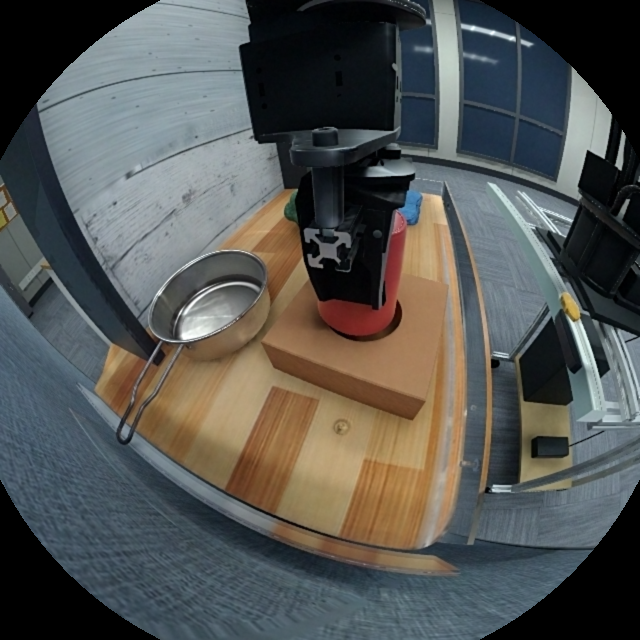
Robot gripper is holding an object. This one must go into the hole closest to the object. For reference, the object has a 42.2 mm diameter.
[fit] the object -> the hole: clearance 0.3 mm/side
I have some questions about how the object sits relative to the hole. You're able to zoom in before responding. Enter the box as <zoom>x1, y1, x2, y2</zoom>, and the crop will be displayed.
<zoom>280, 210, 450, 380</zoom>
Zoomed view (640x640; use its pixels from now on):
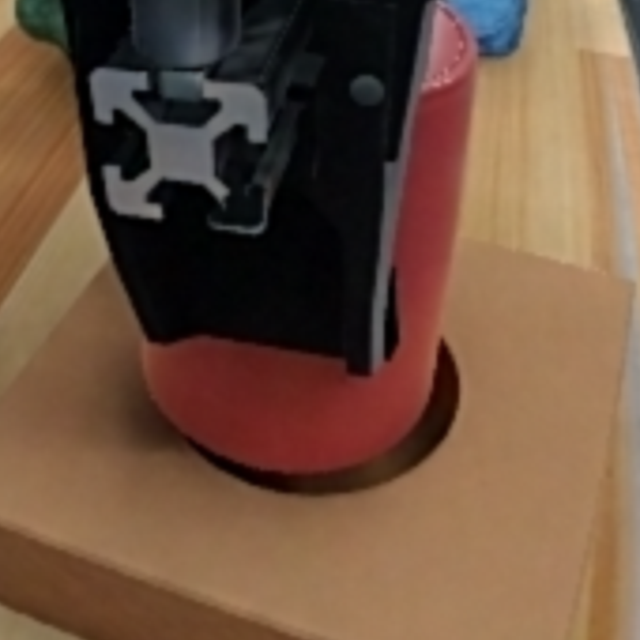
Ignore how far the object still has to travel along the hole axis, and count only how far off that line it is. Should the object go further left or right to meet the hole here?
right
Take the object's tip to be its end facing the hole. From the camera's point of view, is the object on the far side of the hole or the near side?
The far side
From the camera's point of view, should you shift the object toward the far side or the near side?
The near side
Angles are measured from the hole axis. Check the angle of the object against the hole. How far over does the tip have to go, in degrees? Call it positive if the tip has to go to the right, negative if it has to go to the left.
+6°
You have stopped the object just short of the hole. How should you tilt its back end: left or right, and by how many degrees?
Left, 6°
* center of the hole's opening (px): (313, 375)
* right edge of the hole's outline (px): (459, 378)
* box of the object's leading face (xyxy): [142, 257, 432, 473]
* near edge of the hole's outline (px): (312, 495)
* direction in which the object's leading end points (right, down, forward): [0.02, 0.63, 0.78]
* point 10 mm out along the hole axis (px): (314, 325)
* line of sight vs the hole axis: 43°
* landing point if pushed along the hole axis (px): (288, 368)
